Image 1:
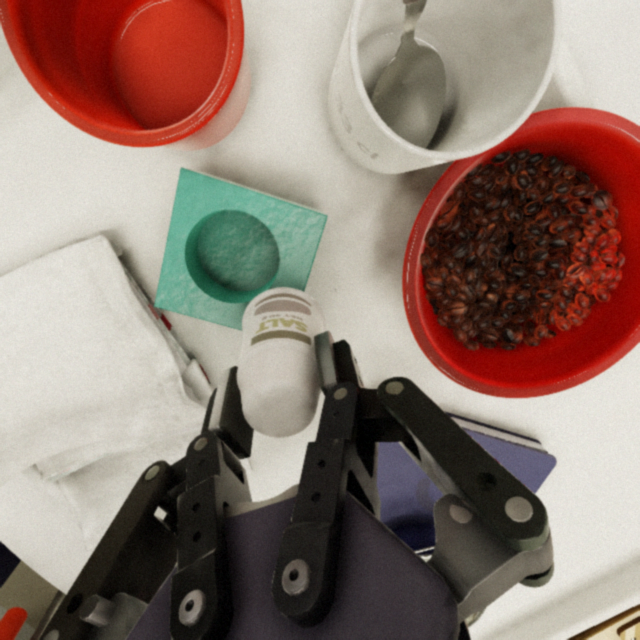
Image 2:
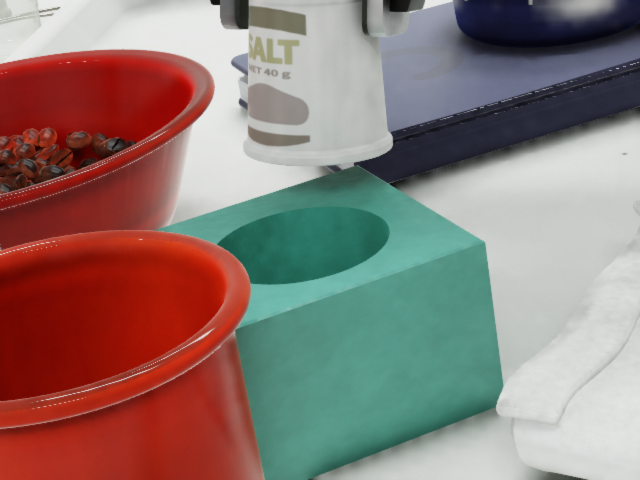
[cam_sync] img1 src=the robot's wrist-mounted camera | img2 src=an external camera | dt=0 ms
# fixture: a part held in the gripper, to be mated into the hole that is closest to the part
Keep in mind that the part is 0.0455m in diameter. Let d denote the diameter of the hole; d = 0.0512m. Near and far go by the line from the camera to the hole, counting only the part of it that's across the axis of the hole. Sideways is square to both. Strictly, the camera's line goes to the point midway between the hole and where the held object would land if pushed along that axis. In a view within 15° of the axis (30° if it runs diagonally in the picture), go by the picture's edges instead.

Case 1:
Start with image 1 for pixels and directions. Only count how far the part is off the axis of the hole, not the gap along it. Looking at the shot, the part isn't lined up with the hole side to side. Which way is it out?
Right
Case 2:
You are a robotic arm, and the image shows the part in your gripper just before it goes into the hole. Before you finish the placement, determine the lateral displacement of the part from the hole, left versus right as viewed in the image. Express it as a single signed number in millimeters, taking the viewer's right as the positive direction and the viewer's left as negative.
+39.8 mm
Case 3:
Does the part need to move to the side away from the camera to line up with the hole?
No
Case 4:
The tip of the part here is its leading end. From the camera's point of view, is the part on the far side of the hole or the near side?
The far side
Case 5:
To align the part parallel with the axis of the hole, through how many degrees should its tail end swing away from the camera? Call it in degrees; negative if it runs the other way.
-8
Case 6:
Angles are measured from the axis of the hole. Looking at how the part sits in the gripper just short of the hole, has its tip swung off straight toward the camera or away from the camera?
Its tip has swung 8° toward the camera.
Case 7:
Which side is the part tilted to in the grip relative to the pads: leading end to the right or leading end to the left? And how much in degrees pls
left, 1°
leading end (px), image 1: [284, 325]
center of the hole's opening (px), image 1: [232, 258]
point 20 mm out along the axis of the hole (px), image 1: [225, 264]
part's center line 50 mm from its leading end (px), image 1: [281, 380]
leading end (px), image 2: [318, 147]
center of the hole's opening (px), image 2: [299, 243]
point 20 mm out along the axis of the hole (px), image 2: [288, 178]
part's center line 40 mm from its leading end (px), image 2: [312, 17]
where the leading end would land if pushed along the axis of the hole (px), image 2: [323, 182]
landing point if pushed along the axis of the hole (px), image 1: [285, 318]
